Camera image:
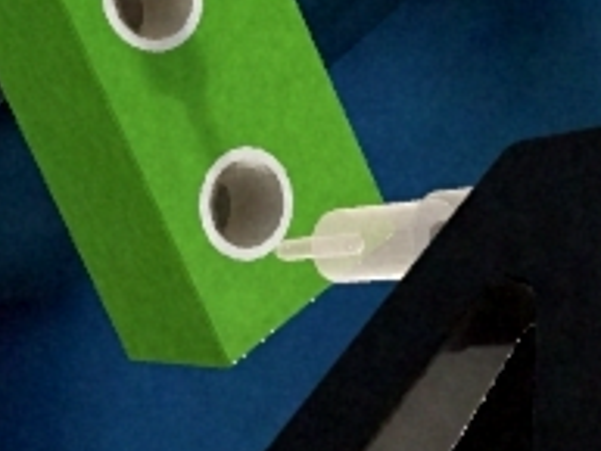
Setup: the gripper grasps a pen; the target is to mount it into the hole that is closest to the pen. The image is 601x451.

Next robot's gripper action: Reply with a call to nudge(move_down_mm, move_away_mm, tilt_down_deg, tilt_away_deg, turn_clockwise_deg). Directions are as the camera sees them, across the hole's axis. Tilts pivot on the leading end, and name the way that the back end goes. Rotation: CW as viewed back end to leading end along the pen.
nudge(-4.9, -1.8, 2, -4, 0)
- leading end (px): x=279, y=250
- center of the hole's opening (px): x=247, y=203
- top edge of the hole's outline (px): x=247, y=157
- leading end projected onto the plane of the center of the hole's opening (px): x=262, y=250
